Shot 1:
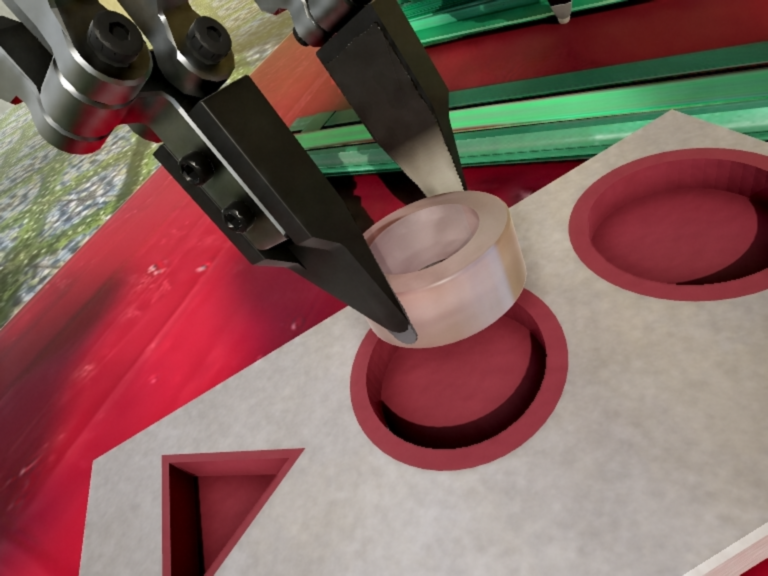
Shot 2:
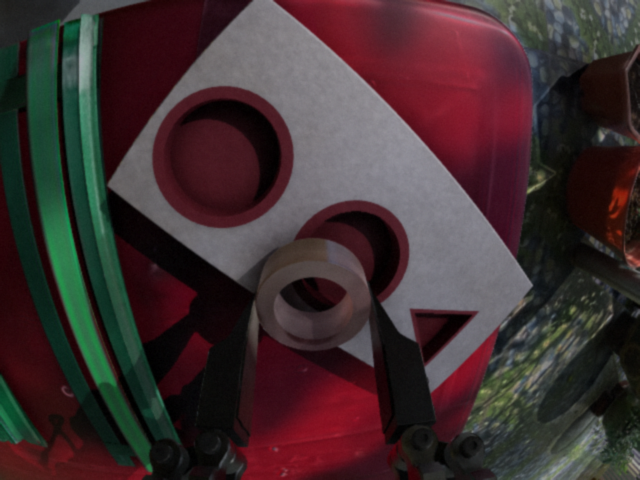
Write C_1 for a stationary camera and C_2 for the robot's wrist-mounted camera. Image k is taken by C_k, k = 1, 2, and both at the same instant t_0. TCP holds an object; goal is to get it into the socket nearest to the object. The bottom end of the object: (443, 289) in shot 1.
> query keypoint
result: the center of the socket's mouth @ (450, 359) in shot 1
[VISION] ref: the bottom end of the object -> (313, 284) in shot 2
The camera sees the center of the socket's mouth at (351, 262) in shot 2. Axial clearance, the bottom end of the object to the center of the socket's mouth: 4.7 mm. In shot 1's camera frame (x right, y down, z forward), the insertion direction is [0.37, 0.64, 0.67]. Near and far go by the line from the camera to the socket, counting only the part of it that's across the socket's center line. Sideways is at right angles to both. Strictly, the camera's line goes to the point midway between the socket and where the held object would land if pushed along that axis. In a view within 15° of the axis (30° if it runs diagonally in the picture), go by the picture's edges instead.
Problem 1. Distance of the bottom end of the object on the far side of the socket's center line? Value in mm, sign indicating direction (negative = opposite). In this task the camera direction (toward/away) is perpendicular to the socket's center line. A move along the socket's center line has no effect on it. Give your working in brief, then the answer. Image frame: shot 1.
Shot 1: leading end at (443, 289), socket at (450, 359)
Shot 2: leading end at (313, 284), socket at (351, 262)
Let g be the gap along the axis, d the offset away from shot 1's camera, and s the offset to the right in shot 1
s ≈ 6.0 mm
In shot 1 it looks 16.5 mm out along the axis: 0.59 g + 0.81 d - 0.04 s = 16.5
In shot 2 it looks -17.8 mm across the axis (right is positive): -0.99 d - 0.12 s = -17.8
Solving: g = 4.7 mm, d = 17.3 mm
So: 17.3
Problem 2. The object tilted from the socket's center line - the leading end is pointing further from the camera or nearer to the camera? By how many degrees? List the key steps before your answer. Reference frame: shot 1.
If it were straight, the object would be seen about 44° from end-on
It's seen about 55° from end-on
Its back end leans 55 - 44 = 11° further from the camera, so its leading end points nearer to the camera
So: 11° nearer
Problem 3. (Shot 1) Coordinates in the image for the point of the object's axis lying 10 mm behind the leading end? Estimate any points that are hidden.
(430, 258)
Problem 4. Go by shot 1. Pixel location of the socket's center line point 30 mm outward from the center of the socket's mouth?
(407, 277)
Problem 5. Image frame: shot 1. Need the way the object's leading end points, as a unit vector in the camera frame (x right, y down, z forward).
[0.39, 0.76, 0.52]
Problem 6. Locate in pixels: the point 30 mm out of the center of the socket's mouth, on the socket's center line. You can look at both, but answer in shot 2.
(375, 297)
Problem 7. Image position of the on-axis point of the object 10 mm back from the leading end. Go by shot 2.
(313, 299)
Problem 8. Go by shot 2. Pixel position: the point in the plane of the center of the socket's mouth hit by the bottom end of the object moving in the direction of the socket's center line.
(311, 279)
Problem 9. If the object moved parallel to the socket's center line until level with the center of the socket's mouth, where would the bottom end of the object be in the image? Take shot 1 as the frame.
(448, 300)
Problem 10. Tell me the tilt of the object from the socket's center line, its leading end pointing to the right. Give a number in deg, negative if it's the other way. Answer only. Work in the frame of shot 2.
11
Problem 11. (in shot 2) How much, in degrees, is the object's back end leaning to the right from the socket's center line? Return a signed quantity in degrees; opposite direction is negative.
-11
